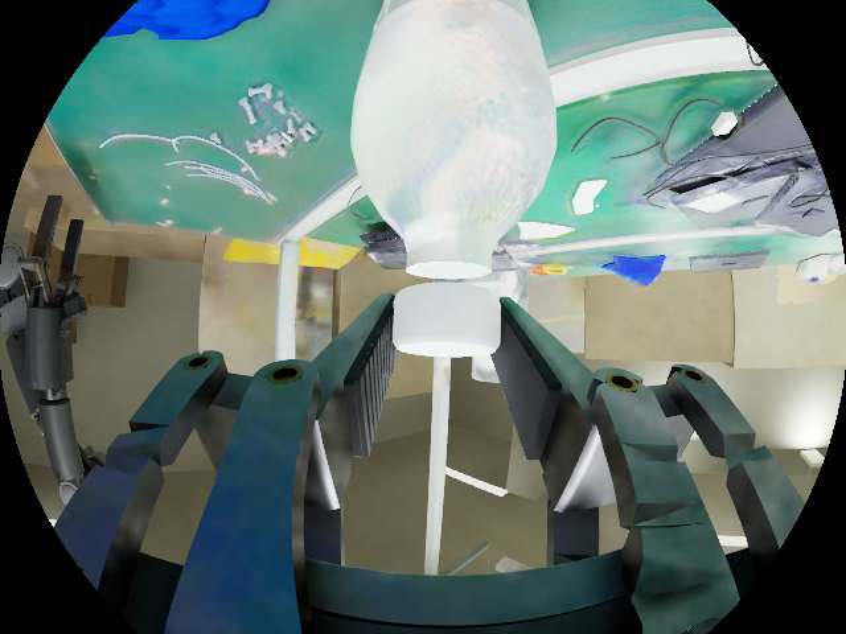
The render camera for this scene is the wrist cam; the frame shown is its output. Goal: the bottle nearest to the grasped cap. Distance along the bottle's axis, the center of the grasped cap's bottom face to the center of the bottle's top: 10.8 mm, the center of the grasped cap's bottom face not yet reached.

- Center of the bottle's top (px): (448,271)
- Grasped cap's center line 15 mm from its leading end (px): (446,344)
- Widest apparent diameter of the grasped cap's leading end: 105 px
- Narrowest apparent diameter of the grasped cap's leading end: 33 px
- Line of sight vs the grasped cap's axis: 72.1°
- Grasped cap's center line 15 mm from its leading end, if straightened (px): (446,345)
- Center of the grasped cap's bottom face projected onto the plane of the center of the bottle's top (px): (447,269)
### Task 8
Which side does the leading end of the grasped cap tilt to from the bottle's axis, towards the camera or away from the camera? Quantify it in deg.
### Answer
Away, 12.0°
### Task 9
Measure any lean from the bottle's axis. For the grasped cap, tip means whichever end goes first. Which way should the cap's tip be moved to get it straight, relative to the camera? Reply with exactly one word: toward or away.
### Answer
toward
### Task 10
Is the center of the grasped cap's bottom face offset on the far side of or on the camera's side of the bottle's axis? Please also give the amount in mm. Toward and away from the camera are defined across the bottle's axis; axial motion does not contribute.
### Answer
Hard to tell from this view: probably between 11 mm to the camera's side and 1 mm to the camera's side. A closer look or another angle would help.
